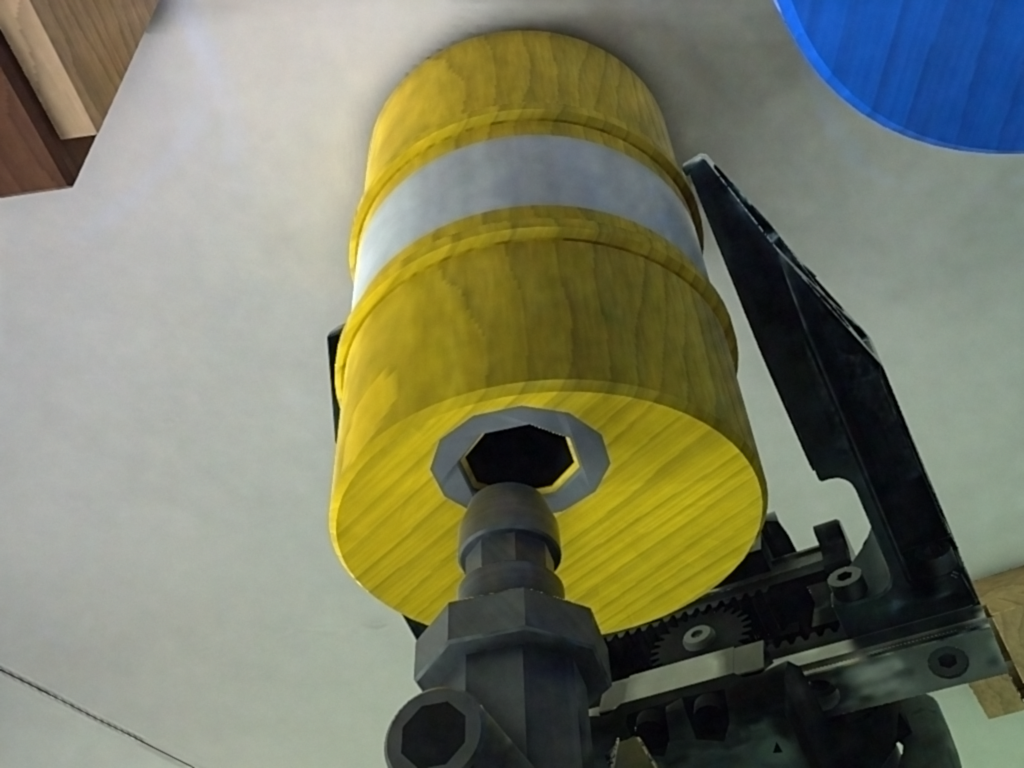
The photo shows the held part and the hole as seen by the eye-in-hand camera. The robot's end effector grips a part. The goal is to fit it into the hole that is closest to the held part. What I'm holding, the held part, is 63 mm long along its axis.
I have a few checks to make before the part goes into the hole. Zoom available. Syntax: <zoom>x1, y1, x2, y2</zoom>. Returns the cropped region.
<zoom>200, 188, 780, 768</zoom>
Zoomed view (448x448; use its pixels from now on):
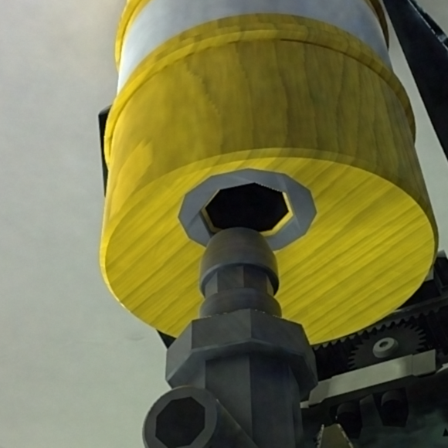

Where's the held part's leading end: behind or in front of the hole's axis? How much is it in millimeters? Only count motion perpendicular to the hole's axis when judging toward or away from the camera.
0.0 mm

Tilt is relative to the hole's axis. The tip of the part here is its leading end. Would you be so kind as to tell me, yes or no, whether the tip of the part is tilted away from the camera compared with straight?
Yes

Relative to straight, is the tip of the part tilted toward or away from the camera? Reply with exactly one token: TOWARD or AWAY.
AWAY

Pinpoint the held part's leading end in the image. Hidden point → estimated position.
(237,246)

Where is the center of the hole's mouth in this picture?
(247,214)

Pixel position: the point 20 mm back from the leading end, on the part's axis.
(241,357)

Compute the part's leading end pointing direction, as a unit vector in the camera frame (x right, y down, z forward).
[-0.03, -0.67, 0.74]

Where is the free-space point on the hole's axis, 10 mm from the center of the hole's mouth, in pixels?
(250,265)

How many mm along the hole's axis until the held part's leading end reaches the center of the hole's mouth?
6.3 mm

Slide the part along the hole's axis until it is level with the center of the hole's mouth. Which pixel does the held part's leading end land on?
(236,215)

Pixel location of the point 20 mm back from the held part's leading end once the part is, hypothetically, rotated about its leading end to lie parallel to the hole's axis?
(244,363)
